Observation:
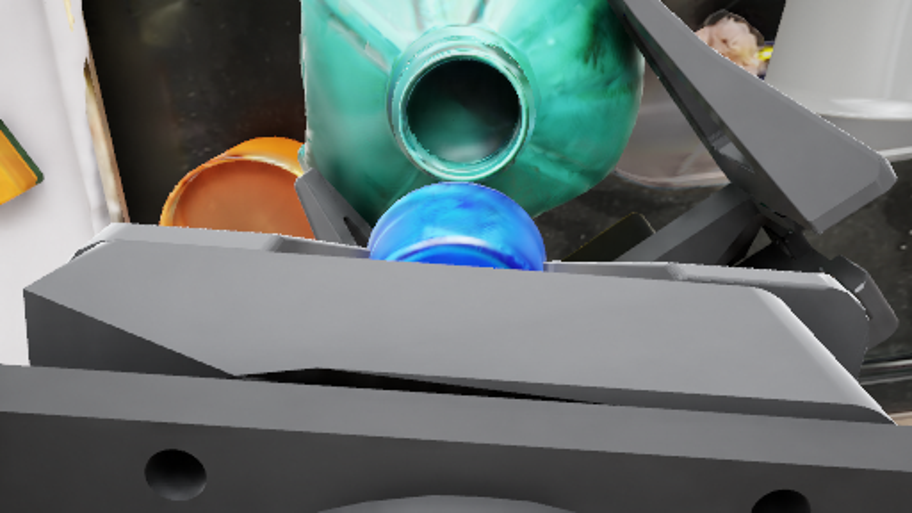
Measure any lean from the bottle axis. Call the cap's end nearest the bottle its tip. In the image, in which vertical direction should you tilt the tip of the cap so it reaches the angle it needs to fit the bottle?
Down

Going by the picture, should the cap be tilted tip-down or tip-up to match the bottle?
tip-down

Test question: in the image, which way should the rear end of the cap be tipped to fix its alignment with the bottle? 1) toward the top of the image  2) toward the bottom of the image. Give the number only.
1

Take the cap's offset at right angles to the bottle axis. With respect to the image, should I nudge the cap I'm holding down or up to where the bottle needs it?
up

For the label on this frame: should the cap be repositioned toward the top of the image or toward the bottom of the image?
Top

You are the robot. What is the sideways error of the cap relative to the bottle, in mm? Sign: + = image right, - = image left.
-1.8 mm

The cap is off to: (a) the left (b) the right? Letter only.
a

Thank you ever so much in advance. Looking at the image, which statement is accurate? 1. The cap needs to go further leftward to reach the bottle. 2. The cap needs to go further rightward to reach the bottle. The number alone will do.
2
